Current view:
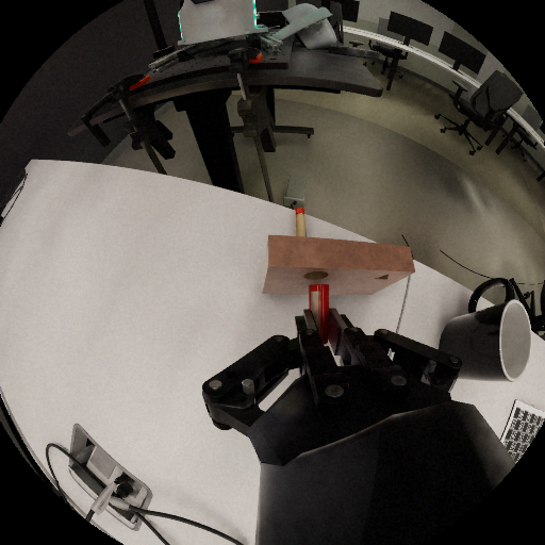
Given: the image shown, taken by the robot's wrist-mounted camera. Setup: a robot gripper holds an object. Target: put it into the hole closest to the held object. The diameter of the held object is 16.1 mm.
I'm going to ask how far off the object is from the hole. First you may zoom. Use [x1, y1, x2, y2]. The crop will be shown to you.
[260, 250, 370, 360]
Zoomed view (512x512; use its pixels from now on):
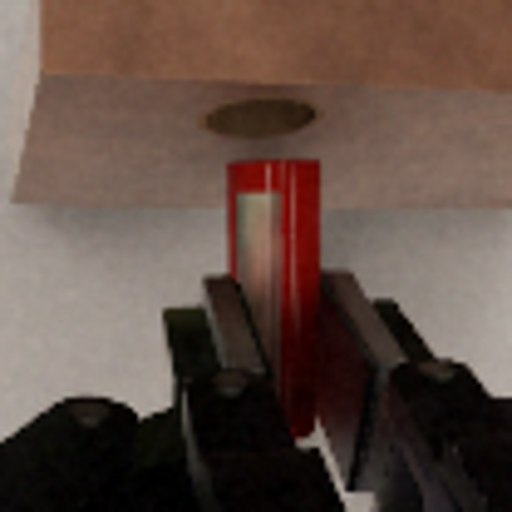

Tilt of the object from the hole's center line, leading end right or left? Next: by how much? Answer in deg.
right, 2.8 degrees

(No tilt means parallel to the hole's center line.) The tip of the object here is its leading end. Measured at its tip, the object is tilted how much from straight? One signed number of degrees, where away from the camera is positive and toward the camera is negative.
-15.1°

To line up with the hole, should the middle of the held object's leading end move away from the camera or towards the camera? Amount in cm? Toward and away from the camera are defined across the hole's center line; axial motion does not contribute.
Unclear from this view: probably between 1.20 cm towards and 0.10 cm towards. I'd look again from closer, or from another side.

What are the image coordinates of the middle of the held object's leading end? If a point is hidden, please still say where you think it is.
(273, 161)

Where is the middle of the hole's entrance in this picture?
(260, 118)

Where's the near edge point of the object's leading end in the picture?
(272, 160)

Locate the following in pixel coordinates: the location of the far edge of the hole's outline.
(261, 135)

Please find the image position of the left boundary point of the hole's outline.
(204, 122)

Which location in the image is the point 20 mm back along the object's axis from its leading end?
(274, 280)

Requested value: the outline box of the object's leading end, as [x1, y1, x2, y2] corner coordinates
[225, 159, 320, 162]

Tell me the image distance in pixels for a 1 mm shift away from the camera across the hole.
2.0

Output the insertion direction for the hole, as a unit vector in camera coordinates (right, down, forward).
[0.00, -0.94, 0.34]

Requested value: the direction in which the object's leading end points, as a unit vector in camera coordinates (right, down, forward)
[-0.01, -1.00, 0.08]

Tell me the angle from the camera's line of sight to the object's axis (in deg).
89.1 degrees

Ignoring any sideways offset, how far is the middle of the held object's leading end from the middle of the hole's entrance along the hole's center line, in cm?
0.43 cm

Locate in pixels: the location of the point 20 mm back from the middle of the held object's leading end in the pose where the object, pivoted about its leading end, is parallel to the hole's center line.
(280, 279)

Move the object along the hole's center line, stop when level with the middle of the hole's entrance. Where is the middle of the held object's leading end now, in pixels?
(271, 136)
